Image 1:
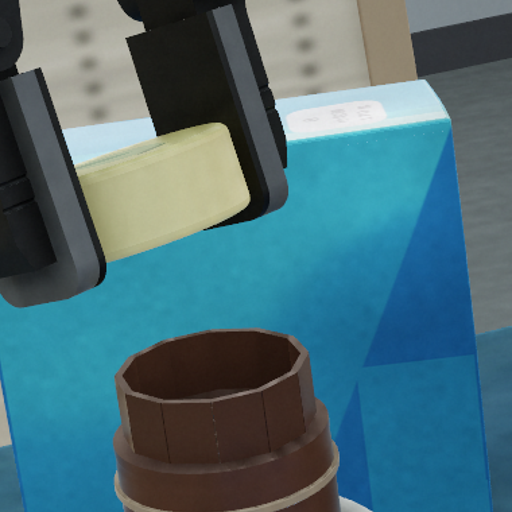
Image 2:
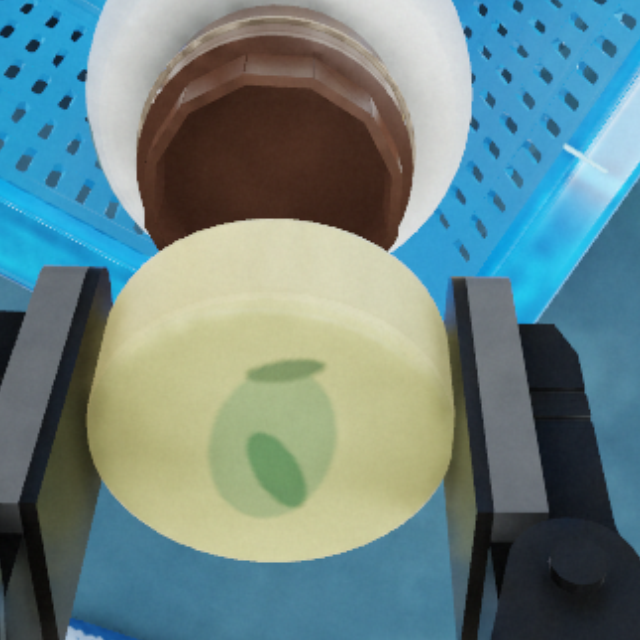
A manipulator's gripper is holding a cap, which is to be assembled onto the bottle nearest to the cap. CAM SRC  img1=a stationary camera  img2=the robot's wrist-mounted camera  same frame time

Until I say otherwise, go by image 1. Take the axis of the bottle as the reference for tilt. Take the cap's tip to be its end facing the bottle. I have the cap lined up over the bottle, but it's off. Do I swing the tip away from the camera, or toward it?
Away from the camera.
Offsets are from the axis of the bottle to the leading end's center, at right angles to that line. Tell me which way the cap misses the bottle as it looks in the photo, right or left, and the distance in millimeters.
Left, 8.3 millimeters
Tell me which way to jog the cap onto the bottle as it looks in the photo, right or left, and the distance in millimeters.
Right, 8.3 millimeters
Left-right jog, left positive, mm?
-8.3 mm
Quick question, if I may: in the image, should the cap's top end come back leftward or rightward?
It should come back 10° rightward.
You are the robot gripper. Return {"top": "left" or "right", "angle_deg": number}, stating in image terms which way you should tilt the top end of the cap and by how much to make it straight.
{"top": "right", "angle_deg": 10}
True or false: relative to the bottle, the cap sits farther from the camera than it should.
True
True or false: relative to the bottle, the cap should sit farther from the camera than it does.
False
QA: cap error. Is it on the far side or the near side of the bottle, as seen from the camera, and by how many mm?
Far side, 7.0 mm
